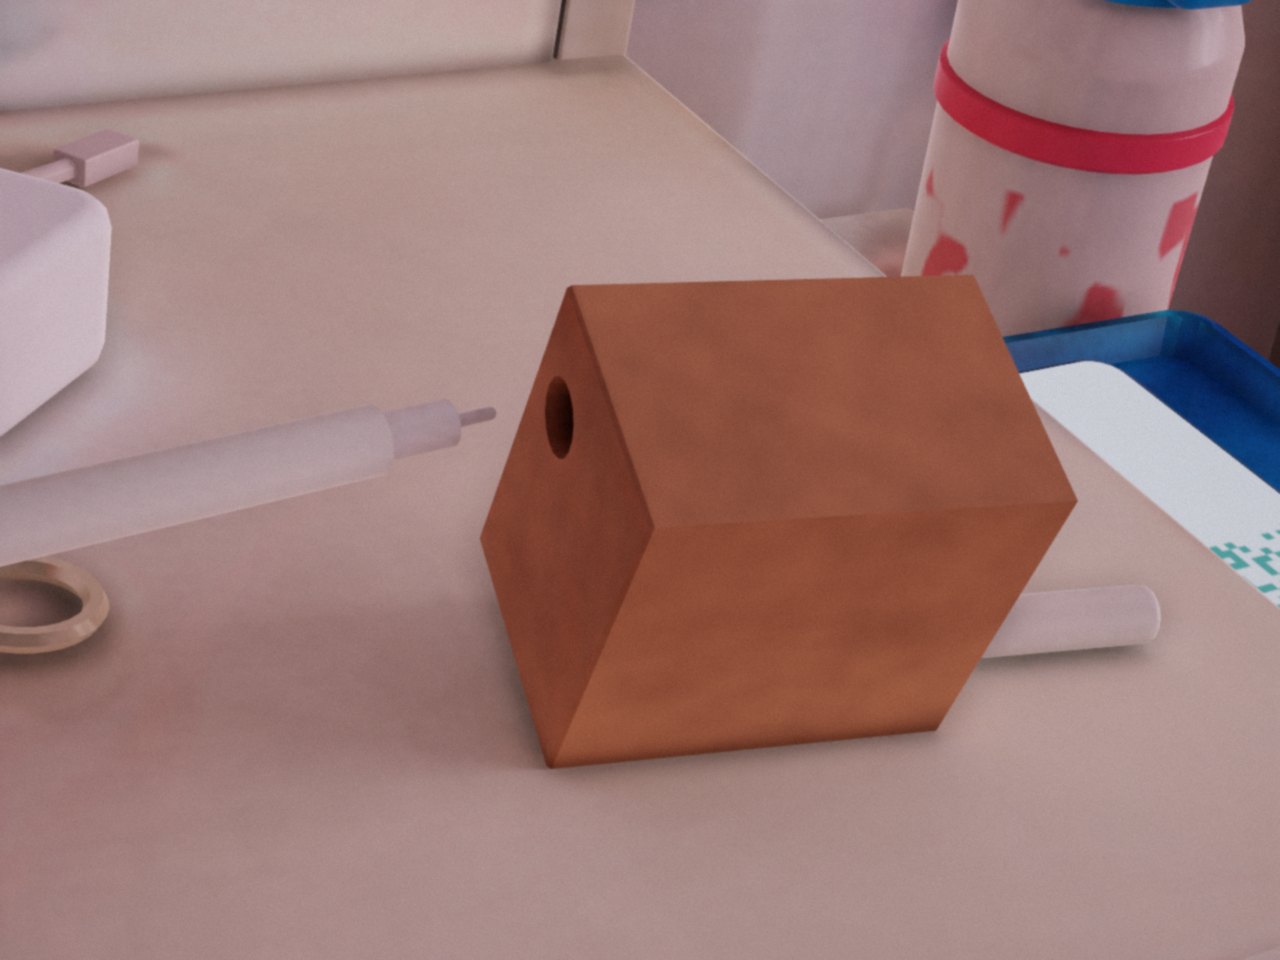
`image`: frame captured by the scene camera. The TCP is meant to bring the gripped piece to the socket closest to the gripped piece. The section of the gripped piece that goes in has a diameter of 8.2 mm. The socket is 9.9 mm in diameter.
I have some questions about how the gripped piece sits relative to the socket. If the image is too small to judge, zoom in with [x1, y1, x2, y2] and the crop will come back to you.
[220, 180, 650, 610]
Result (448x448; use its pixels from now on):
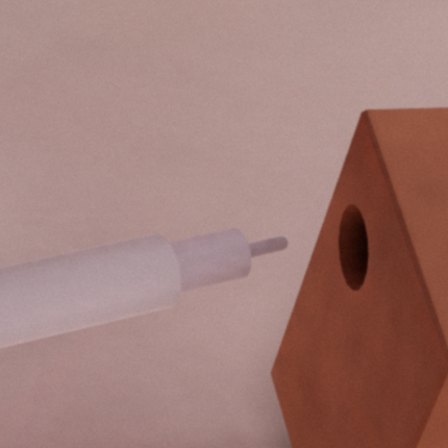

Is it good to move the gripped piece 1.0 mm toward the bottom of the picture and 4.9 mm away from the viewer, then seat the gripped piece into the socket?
No. Tilt the gripped piece's back end 9 degrees toward the top of the picture and 12 degrees away from the viewer, pivoting on its leading end. Then make that move, and push it straight in.

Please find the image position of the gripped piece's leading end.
[286, 241]

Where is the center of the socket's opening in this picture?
[353, 247]

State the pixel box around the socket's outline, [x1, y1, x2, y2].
[338, 204, 368, 290]

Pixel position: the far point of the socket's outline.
[338, 248]

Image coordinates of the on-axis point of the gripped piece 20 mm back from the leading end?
[127, 278]

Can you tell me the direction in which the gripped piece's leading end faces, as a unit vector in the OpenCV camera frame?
[0.82, -0.21, 0.54]

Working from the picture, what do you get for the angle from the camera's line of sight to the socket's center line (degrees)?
70

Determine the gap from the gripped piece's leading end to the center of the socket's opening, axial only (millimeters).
9.5

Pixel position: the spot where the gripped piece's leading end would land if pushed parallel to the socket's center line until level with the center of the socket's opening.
[367, 237]

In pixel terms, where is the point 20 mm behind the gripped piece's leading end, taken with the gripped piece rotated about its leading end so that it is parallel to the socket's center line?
[110, 249]
